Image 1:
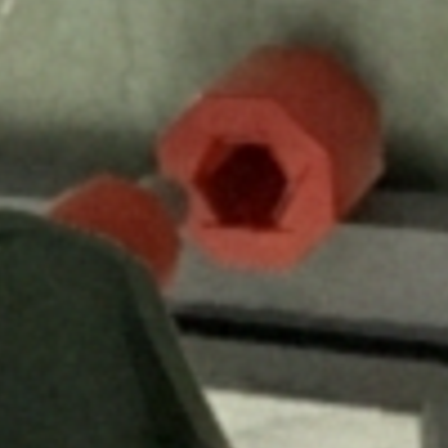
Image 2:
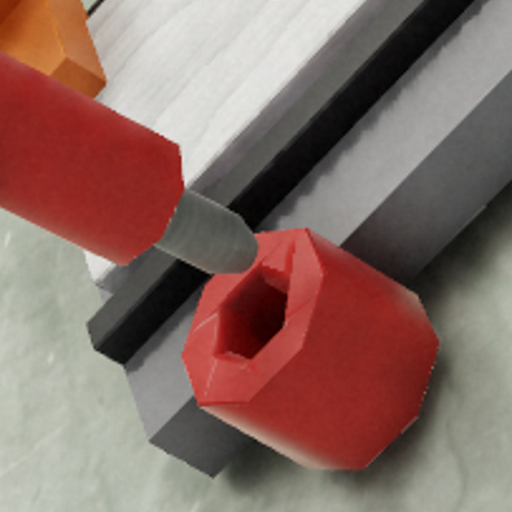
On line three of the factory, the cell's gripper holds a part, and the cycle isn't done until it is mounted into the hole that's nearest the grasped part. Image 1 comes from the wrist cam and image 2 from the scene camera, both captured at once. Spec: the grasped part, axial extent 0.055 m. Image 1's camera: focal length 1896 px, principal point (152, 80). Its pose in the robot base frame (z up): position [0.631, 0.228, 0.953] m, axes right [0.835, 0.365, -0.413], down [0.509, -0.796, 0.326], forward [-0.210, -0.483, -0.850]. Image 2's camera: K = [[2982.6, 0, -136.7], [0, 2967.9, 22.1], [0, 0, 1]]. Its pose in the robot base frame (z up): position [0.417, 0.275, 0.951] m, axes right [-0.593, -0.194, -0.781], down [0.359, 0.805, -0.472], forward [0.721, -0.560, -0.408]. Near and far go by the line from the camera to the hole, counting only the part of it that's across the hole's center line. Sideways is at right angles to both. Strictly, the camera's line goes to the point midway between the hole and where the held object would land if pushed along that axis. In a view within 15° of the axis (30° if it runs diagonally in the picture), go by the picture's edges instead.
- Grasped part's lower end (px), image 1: (172, 195)
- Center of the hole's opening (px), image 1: (244, 183)
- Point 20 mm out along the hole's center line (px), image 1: (159, 268)
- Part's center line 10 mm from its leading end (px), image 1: (130, 230)
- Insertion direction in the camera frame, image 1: [0.41, -0.33, 0.85]
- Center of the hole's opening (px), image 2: (250, 315)
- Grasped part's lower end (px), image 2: (246, 255)
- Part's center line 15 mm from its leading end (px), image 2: (122, 192)
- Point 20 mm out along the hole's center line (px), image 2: (88, 220)
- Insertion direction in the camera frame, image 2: [0.78, 0.47, 0.41]
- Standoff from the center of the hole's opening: 0.53 cm
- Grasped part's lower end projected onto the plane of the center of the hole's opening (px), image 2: (288, 281)
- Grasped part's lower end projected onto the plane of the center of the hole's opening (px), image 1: (194, 175)
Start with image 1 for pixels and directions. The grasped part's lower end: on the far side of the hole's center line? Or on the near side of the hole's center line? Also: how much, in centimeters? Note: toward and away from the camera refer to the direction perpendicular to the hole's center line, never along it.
0.34 cm to the far side
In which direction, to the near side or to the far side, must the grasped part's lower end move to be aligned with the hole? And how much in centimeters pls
0.34 cm to the near side
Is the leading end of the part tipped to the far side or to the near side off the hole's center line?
Far side
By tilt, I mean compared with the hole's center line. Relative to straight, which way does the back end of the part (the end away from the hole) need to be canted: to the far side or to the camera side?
Far side
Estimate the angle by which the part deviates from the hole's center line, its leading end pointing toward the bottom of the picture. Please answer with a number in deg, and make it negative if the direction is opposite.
1
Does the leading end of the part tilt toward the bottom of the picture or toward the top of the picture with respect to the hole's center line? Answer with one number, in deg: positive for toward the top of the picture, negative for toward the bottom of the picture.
-1
